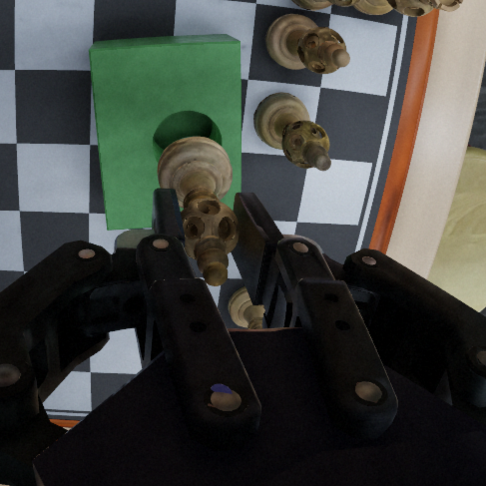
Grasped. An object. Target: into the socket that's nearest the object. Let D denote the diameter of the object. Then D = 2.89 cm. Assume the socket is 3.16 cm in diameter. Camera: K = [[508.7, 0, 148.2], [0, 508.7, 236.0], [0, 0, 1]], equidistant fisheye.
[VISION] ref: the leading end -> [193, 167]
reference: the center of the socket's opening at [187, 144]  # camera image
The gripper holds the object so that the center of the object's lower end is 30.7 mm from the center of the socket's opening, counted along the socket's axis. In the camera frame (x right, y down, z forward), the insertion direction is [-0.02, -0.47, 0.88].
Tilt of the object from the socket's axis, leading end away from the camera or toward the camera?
Toward

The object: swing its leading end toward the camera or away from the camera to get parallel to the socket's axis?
Away

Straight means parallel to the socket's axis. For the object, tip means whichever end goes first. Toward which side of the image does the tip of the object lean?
Right
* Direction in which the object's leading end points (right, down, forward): [-0.02, -0.59, 0.81]
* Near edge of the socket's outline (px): [177, 111]
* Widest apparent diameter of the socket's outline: 70 px
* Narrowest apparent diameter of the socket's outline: 66 px
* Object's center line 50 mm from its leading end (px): [207, 244]

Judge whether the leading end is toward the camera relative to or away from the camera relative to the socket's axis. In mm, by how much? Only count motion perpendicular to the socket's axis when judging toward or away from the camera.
0 mm
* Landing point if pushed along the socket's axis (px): [186, 144]
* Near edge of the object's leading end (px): [183, 135]
